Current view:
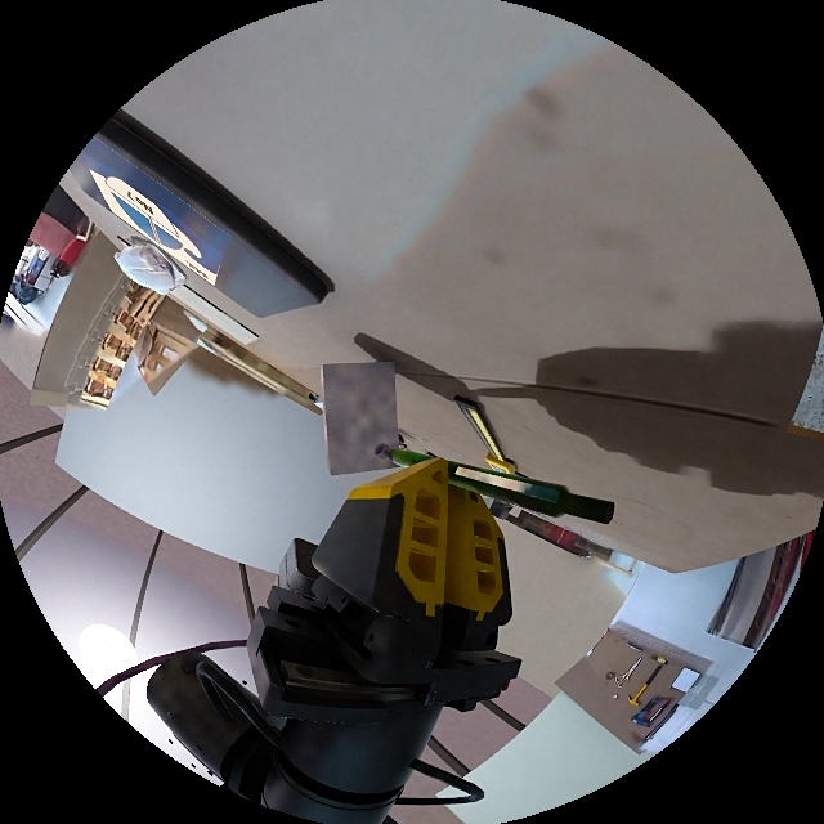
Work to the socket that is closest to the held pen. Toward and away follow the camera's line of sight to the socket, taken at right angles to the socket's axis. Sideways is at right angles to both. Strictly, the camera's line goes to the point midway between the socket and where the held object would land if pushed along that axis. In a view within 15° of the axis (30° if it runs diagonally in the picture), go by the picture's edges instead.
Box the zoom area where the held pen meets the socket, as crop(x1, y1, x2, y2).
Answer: crop(320, 380, 450, 510)
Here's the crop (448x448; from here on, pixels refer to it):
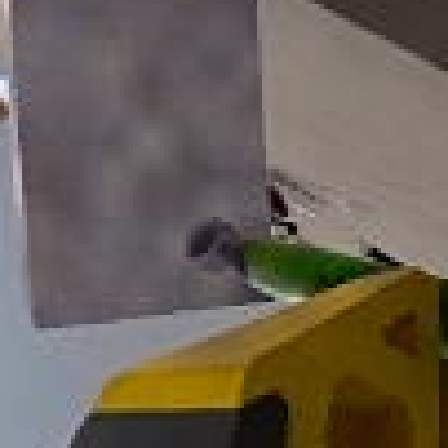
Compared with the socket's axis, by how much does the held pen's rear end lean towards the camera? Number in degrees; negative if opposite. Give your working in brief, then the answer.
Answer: If it were straight, the held pen would be seen about 18° from end-on
It's seen about 23° from end-on
Its rear end leans 23 - 18 = 5° away from the camera, so its leading end points towards the camera
Final answer: -5
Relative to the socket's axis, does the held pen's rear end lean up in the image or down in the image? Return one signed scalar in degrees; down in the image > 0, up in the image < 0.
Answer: -5
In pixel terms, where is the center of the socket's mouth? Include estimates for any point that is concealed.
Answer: (214, 245)
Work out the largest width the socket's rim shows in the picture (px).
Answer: 56
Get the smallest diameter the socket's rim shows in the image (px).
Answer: 52
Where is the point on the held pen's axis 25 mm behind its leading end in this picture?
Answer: (276, 265)
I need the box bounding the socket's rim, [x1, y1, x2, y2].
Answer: [187, 218, 240, 272]
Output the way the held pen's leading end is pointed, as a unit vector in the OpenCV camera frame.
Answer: [-0.45, 0.01, 0.89]
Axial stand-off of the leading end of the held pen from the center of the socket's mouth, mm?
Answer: Hard to tell at this size: probably 0 to 11 mm. A closer look would settle it.
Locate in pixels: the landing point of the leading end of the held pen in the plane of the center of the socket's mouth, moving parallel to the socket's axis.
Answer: (214, 244)
